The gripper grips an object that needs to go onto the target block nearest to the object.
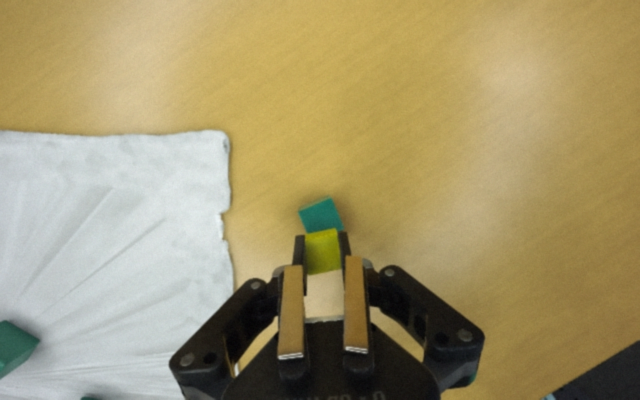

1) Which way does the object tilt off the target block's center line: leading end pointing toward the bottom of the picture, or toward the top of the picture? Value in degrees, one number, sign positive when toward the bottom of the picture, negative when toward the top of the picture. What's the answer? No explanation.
-1.5
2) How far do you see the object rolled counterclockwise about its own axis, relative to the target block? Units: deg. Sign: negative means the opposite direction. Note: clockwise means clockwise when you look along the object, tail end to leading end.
-10.8
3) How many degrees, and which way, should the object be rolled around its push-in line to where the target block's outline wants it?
10.8° counterclockwise.
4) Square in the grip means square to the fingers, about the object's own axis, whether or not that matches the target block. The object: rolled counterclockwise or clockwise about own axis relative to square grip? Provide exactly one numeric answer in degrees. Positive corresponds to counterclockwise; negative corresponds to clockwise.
6.2
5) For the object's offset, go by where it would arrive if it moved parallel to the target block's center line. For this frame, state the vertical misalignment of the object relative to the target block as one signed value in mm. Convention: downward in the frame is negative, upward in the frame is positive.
-16.7 mm
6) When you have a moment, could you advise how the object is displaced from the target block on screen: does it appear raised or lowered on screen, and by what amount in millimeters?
Lowered, 16.7 mm
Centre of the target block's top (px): (321, 220)
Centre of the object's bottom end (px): (322, 248)
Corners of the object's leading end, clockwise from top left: (301, 234), (335, 227), (342, 261), (309, 267)
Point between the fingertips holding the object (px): (321, 245)
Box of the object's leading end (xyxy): [301, 227, 342, 267]
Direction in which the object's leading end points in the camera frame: [-0.01, -0.16, 0.99]
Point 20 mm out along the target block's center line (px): (322, 226)
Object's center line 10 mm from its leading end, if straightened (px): (322, 252)
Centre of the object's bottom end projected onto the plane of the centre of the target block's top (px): (321, 241)
